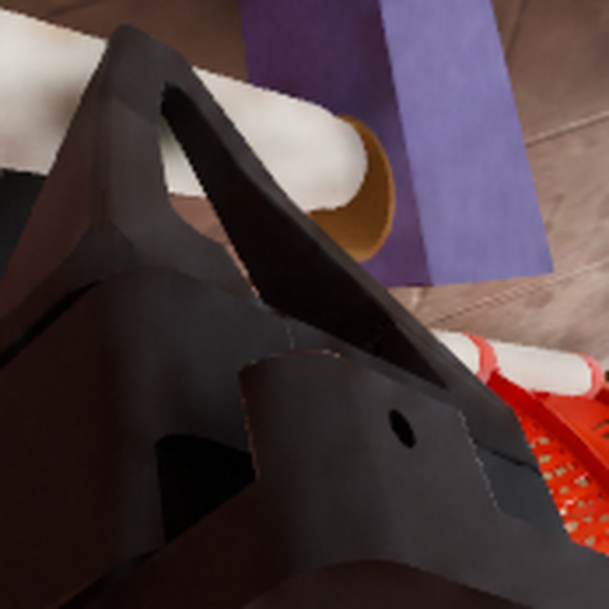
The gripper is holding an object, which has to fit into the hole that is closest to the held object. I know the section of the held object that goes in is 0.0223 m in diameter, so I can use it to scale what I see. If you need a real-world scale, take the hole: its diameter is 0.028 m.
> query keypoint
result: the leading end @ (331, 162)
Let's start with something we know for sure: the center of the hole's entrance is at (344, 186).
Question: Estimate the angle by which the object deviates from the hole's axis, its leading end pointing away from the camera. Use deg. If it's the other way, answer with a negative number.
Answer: 16
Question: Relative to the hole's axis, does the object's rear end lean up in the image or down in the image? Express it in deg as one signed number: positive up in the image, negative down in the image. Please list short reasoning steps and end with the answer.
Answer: Leading end at (331, 162)
50 mm back along its center line: (179, 128)
If it were straight, that would be at (133, 165)
The difference has a component of 34.1 px up in the image
At about 5.51 px/mm, that's 34.1 / 5.51 = 6.2 mm
Its rear end leans asin(6.2 / 50) = 7° that way, so its leading end points down in the image
So: 7
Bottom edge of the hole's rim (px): (350, 256)
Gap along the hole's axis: 4.3 mm
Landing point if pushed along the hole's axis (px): (345, 162)
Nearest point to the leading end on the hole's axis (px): (330, 187)
